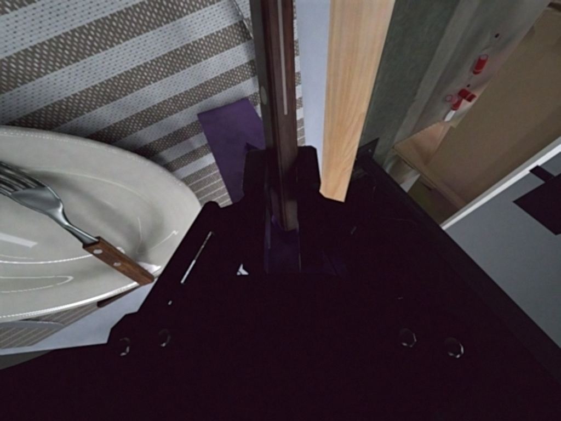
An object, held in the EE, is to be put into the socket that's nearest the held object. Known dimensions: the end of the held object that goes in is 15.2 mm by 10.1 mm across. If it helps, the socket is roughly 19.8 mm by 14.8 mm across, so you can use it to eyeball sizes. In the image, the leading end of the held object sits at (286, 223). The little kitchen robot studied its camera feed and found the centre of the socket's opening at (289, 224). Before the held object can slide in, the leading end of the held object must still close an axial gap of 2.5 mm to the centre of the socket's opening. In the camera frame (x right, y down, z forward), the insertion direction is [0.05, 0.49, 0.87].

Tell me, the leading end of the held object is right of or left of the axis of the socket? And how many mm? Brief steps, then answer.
Leading end at (286, 223), socket at (289, 224)
Gap along the axis ≈ 2.5 mm
Pushed straight in, it lands at (286, 225)
Its miss has a component of 3.1 px left
Scale that way ≈ 1.92 px/mm
Offset = 3.1 / 1.92 = 1.6 mm
Final answer: 1.6 mm left
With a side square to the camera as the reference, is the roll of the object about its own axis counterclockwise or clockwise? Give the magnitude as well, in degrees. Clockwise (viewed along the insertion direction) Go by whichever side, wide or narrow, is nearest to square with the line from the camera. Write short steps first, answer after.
Across its leading end, its midline runs from (278, 226) to (293, 220)
Square to the camera, that would run from (278, 224) to (294, 222)
So it's rolled about 21° counterclockwise
Final answer: 21° counterclockwise
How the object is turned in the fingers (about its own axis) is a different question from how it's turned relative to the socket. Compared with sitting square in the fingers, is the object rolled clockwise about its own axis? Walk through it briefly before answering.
Across its leading end, its midline runs from (278, 226) to (293, 220)
Square in the fingers, that would run from (278, 223) to (294, 223)
So it's rolled about 24° counterclockwise
Final answer: No
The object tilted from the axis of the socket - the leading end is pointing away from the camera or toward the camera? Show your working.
If it were straight, the object would be seen about 26° from end-on
It's seen about 48° from end-on
Its tail end leans 48 - 26 = 22° away from the camera, so its leading end points toward the camera
Final answer: Toward
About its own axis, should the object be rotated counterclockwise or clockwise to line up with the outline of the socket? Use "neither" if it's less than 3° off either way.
neither
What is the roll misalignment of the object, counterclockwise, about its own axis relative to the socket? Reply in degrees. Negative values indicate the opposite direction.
0
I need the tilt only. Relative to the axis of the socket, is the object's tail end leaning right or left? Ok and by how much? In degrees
1° left
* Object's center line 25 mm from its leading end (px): (283, 181)
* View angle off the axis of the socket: 26°
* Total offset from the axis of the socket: 1.6 mm
